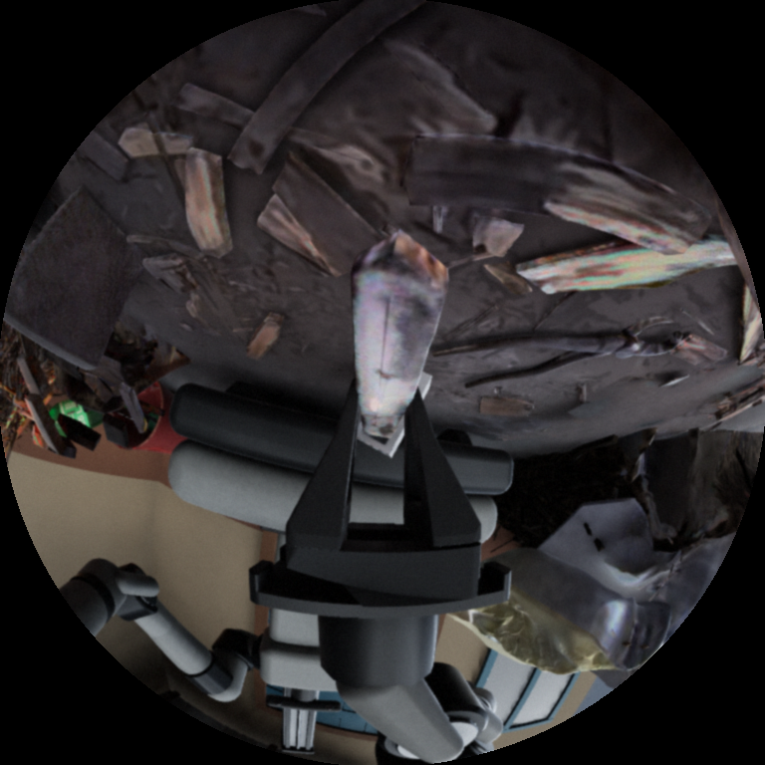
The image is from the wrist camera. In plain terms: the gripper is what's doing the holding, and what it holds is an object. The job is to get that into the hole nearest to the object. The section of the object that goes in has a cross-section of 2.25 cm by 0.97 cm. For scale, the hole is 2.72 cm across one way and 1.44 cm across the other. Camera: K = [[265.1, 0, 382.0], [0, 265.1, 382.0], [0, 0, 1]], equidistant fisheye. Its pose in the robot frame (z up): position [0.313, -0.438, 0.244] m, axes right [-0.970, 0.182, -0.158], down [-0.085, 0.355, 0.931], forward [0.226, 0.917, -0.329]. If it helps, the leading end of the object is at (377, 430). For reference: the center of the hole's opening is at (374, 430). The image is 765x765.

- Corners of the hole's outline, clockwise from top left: (364, 415), (393, 430), (384, 445), (356, 429)
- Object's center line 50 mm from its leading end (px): (380, 413)
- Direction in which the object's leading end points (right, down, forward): [-0.05, 0.38, 0.92]
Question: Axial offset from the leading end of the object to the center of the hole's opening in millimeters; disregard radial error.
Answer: Hard to tell from nearly end-on: about 0 to 17 mm. A look from the side would settle it.
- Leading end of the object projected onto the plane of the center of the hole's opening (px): (379, 432)
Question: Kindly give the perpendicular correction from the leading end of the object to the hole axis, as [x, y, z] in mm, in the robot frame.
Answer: [4.0, -0.4, -1.7]
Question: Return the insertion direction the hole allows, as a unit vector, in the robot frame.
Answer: [0.09, 1.00, 0.00]
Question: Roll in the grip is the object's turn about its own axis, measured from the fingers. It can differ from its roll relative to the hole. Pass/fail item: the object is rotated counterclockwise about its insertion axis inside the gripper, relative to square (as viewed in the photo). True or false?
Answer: False
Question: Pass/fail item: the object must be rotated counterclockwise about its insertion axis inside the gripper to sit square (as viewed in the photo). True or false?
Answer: True
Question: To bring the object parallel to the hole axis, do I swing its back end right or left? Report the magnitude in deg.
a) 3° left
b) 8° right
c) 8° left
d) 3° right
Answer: c
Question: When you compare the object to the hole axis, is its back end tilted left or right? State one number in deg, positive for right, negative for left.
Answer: 8
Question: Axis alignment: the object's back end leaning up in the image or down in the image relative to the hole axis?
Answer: Up
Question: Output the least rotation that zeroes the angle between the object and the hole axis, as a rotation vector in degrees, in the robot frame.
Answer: [-3, 0, 8]
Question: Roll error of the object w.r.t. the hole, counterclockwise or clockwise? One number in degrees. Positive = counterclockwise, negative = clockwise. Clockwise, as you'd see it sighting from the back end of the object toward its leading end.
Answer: 19
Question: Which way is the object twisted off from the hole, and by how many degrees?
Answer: Counterclockwise, 19°
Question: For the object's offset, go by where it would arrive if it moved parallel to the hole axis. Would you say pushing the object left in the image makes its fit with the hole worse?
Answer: No
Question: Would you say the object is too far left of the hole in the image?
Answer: No
